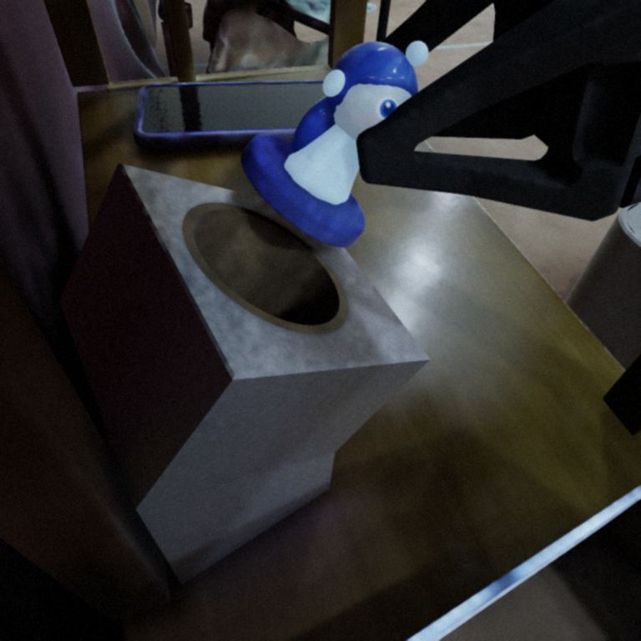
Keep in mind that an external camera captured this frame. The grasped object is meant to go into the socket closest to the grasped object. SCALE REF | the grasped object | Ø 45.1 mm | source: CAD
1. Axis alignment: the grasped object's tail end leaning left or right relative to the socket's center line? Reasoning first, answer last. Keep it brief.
Leading end at [300, 197]
50 mm back along its center line: [407, 61]
If it were straight, that would be at [396, 52]
The difference has a component of 13.5 px right
At about 3.7 px/mm, that's 13.5 / 3.7 = 3.6 mm
Its tail end leans asin(3.6 / 50) = 4° that way, so its leading end points left
Answer: right

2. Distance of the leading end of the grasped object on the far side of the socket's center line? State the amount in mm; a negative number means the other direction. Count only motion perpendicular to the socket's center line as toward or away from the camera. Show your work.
Leading end at [300, 197], socket at [271, 264]
Gap along the axis ≈ 9.1 mm
Pushed straight in, it lands at [285, 219]
Its miss has a component of 44.4 px farther from the camera
Scale that way ≈ 1.41 px/mm
Offset = 44.4 / 1.41 = 31.5 mm
Answer: 31.5
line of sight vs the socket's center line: 62 deg
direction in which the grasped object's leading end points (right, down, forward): [-0.61, 0.64, 0.47]
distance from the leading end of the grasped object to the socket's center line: 31.8 mm
